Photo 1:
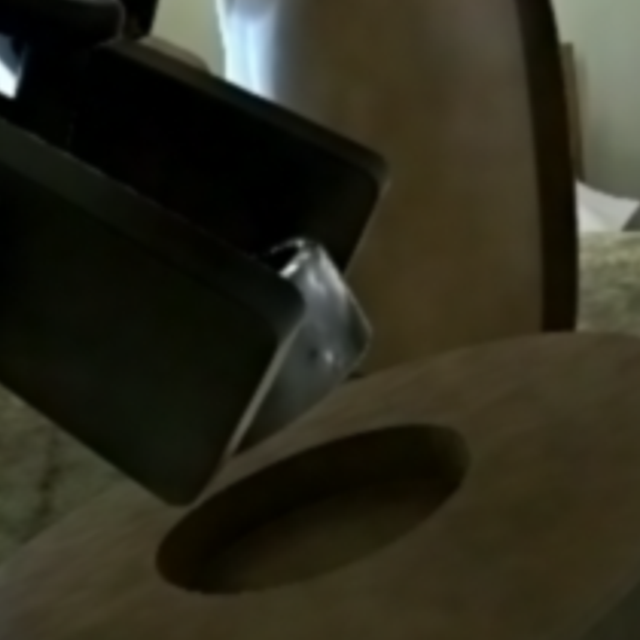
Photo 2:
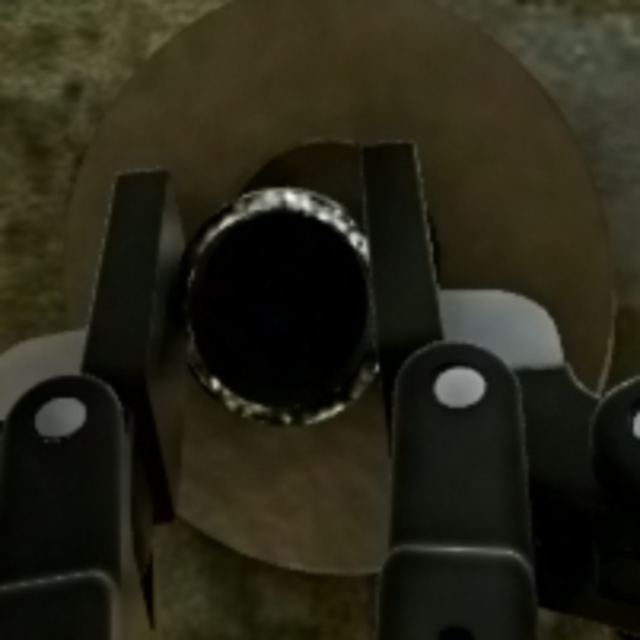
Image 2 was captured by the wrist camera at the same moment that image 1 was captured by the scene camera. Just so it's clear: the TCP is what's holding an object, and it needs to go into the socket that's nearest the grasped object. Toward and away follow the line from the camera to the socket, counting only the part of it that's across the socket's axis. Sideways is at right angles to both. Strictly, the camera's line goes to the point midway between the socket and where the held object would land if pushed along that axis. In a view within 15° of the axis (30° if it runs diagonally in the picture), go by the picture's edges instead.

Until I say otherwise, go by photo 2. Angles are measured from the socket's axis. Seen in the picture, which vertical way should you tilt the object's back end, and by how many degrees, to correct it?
Up, 6°
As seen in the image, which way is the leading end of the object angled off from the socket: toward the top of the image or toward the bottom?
top
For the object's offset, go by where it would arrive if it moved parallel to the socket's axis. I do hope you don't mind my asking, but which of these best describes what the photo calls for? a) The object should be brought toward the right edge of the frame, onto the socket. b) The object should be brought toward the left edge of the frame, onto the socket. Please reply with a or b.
a
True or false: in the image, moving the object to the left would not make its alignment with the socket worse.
False
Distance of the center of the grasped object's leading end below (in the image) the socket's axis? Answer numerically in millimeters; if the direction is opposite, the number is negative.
+5
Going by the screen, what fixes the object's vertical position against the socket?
Bring it higher
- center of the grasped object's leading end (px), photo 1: (253, 398)
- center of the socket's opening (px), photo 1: (311, 501)
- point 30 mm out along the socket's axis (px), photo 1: (207, 220)
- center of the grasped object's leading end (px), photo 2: (285, 295)
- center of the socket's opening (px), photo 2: (322, 256)
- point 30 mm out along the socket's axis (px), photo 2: (278, 252)
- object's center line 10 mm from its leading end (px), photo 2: (280, 305)
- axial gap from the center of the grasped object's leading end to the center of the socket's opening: 11 mm
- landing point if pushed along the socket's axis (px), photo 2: (301, 294)
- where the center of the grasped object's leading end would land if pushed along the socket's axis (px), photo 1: (285, 490)
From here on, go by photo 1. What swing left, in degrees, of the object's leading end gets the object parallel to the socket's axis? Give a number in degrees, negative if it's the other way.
+10
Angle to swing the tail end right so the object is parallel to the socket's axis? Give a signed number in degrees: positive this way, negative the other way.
+10
